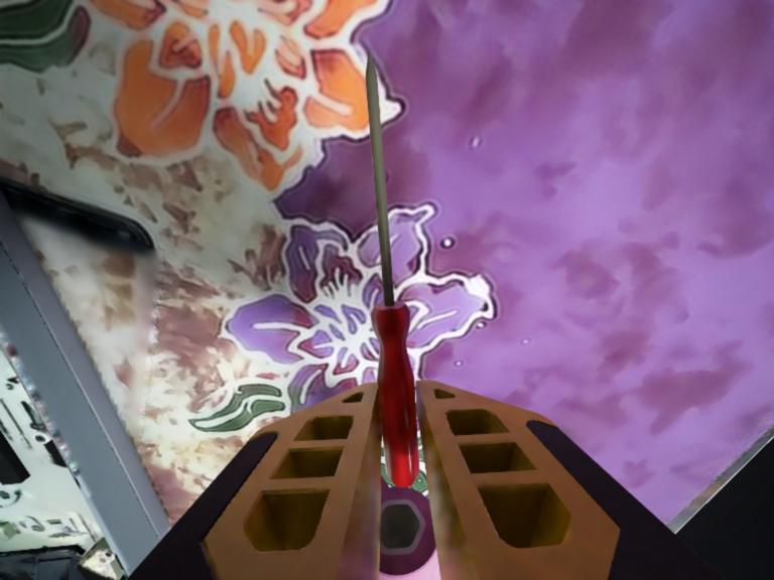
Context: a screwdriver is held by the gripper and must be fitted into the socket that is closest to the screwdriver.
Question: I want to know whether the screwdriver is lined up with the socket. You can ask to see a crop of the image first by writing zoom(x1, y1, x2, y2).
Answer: zoom(340, 310, 610, 580)
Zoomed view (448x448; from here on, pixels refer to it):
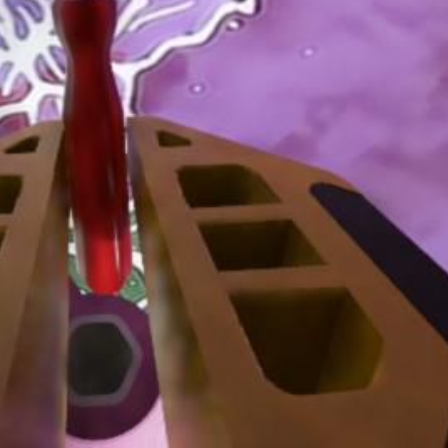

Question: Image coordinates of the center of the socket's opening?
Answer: (96, 356)

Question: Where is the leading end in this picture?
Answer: (106, 280)

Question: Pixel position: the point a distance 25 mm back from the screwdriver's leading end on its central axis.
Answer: (96, 165)

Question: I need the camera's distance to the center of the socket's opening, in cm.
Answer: 12.6 cm

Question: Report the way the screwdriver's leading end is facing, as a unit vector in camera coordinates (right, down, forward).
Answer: [0.08, 0.97, 0.22]

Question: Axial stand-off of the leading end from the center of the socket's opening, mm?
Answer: 18 mm

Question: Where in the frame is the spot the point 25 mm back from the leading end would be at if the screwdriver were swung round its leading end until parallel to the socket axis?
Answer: (95, 174)

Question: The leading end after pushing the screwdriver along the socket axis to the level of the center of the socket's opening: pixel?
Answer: (113, 347)

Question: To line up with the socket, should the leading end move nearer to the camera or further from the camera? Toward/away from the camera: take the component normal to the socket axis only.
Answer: Nearer

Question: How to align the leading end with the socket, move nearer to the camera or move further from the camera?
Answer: Nearer

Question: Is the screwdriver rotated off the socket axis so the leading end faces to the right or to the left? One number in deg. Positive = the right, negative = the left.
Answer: -1

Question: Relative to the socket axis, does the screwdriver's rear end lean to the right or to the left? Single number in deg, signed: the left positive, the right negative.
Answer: -1

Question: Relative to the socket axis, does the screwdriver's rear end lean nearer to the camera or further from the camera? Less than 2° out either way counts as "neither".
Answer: Further

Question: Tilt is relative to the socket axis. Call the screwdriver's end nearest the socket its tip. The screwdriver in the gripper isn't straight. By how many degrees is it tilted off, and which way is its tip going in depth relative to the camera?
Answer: 5°, tip toward the camera

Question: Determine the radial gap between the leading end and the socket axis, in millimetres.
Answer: 4
